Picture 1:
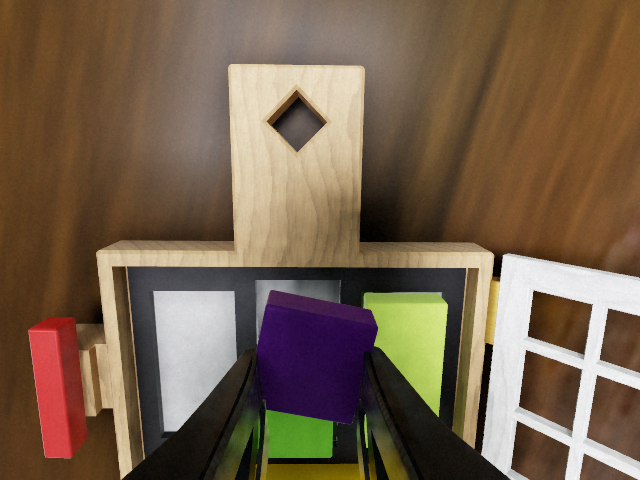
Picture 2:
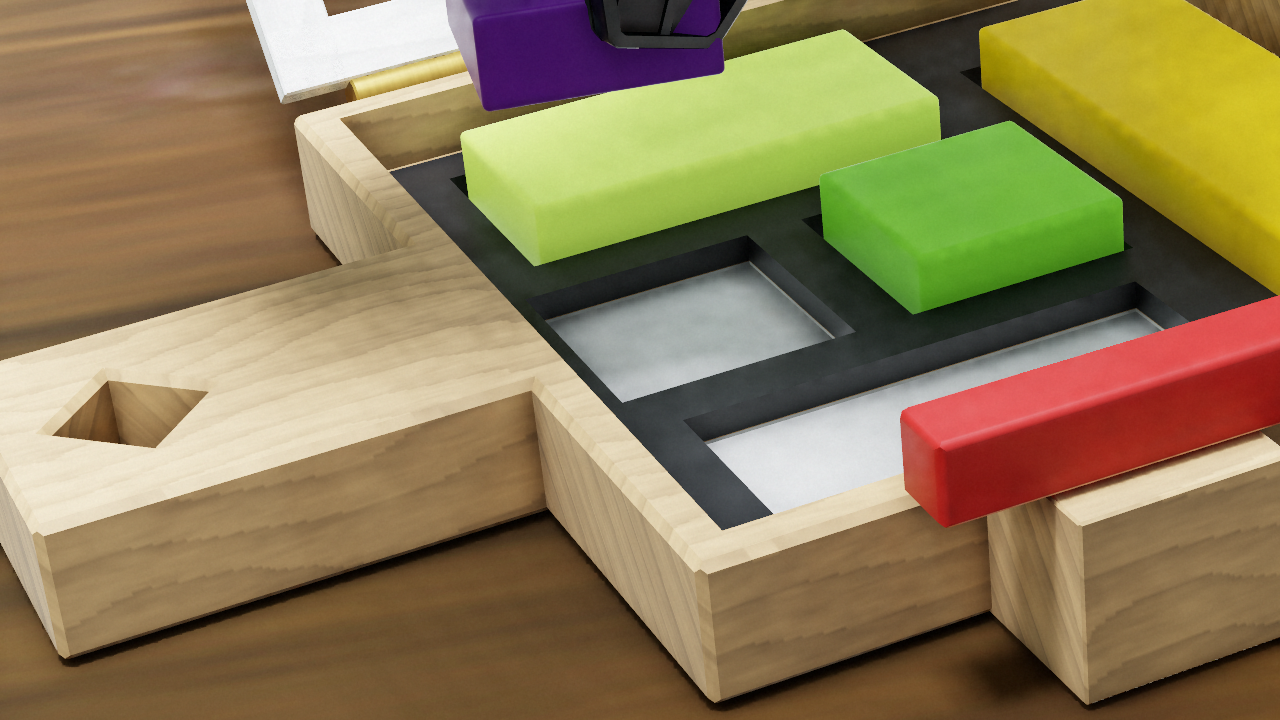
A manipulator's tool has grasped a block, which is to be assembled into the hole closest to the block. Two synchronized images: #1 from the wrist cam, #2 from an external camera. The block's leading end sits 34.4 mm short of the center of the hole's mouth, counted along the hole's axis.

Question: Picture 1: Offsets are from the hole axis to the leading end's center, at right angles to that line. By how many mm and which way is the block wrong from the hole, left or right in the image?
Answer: 4 mm right
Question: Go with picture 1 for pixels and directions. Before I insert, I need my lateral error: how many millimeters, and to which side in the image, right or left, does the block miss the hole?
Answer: 4 mm, right
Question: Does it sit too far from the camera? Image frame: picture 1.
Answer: No.
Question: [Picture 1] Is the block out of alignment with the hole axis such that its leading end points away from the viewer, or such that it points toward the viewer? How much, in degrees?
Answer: toward, 1°
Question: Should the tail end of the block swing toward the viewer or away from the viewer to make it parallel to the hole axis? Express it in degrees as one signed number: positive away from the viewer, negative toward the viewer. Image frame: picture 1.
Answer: -1
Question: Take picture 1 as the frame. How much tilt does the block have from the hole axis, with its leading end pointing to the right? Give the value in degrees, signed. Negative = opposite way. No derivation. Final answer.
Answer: -1
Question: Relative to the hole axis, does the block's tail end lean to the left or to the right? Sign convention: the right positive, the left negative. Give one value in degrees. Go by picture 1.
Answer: +1
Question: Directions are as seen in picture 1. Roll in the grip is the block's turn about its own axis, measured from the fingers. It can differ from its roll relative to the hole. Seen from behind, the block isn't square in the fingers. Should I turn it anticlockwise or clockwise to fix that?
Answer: anticlockwise
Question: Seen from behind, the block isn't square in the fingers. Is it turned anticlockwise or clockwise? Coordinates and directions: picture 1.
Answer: clockwise
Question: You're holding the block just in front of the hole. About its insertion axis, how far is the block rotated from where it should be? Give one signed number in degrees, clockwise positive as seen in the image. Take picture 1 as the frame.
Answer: +12°
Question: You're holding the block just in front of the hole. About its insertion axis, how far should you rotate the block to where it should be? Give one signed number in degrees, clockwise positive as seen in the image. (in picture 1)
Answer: -12°
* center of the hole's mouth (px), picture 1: [298, 320]
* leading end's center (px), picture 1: [310, 345]
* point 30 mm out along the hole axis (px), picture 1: [294, 362]
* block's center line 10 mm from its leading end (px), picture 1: [310, 365]
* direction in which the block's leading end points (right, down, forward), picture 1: [-0.03, -0.22, 0.98]
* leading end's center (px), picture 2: [583, 50]
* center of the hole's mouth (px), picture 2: [687, 315]
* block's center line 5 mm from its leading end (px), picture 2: [579, 9]
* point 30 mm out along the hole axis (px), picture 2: [663, 83]
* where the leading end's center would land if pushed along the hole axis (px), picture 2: [614, 316]
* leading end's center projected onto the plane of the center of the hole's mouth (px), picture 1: [311, 300]
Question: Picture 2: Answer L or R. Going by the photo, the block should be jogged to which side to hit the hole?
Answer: R
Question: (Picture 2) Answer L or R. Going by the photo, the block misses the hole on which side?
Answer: L
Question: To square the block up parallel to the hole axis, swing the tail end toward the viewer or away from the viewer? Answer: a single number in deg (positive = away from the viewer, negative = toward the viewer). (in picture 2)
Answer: -1
